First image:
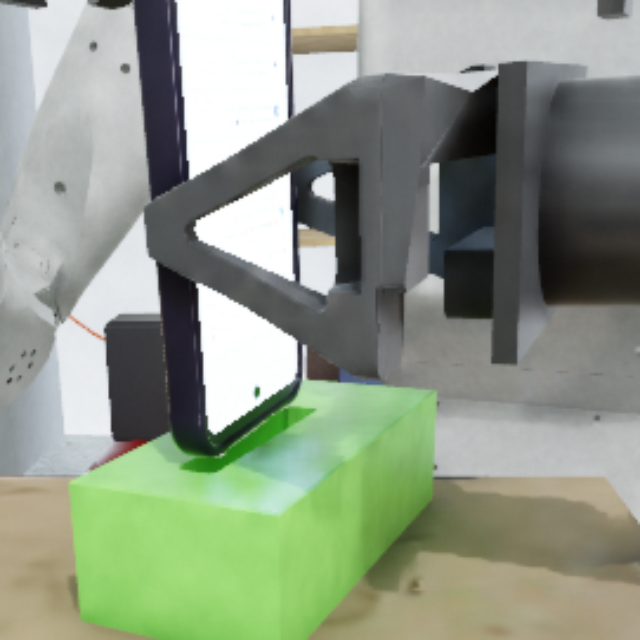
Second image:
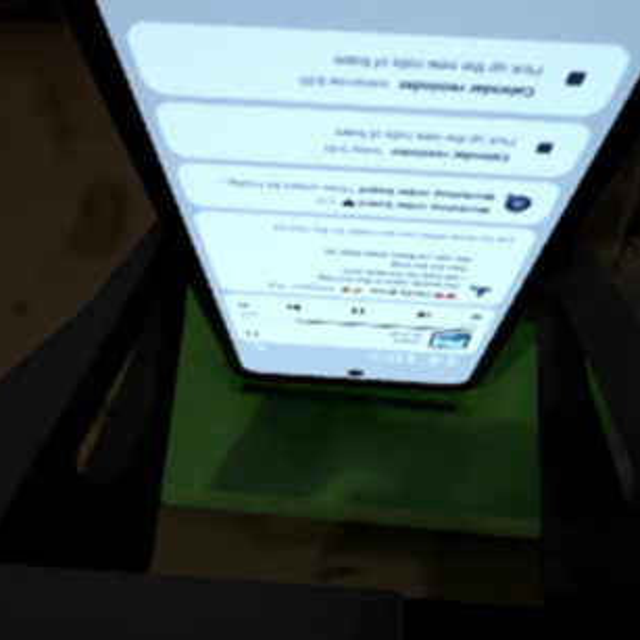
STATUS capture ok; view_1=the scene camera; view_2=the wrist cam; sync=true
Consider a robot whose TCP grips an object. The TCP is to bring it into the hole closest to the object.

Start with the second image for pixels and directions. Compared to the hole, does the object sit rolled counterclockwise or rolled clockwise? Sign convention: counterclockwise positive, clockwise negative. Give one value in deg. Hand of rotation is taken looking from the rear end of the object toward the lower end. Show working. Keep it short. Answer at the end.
Across its lower end, its midline runs from x=253, y=367 to x=457, y=379
Matched to the hole, that would run from x=254, y=365 to x=457, y=381
So it's rolled about 1° counterclockwise
Answer: 1
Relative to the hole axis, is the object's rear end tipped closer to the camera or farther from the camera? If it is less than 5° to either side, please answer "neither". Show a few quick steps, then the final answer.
Lower end at x=355, y=373
50 mm back along its center line: x=359, y=302
If it were straight, that would be at x=370, y=305
The difference has a component of 0.2 px farther from the camera
At about 3.49 px/mm, that's 0.2 / 3.49 = 0.1 mm
Its rear end leans asin(0.1 / 50) = 0° that way
Answer: neither
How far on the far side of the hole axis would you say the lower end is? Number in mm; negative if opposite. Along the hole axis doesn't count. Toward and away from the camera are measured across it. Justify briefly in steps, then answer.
The second image: lower end at x=355, y=373, hole at x=354, y=384
The first image: lower end at x=245, y=427, hole at x=254, y=436
Let g be the gap along the axis, d the offset away from the second image's camera, and s the offset to the right in the second image
s ≈ -0.5 mm
In the second image it looks 3.7 mm out along the axis: 0.34 g + 0.94 d = 3.7
In the first image it looks 2.8 mm out along the axis: 0.96 g + 0.16 d + 0.23 s = 2.8
Solving: g = 2.5 mm, d = 3.0 mm
Answer: 3.0
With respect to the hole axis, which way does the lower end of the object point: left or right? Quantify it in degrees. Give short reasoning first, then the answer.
Lower end at x=355, y=373
50 mm back along its center line: x=359, y=302
If it were straight, that would be at x=370, y=305
The difference has a component of 11.6 px left
At about 3.93 px/mm, that's 11.6 / 3.93 = 3.0 mm
Its rear end leans asin(3.0 / 50) = 3° that way, so its lower end points right
Answer: 3° right
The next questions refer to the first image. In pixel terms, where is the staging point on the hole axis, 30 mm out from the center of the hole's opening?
x=252, y=348
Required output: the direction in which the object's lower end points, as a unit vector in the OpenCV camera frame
[0.07, 0.93, 0.36]
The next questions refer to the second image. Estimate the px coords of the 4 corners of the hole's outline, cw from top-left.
x=233, y=354, x=476, y=377, x=477, y=415, x=226, y=391
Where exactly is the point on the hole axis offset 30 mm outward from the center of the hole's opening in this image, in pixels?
x=362, y=350
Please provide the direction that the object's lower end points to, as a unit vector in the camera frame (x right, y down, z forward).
[0.00, 0.42, 0.91]
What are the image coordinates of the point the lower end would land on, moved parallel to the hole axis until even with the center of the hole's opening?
x=354, y=375
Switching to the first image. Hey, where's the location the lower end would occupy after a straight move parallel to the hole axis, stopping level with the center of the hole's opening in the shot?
x=245, y=435
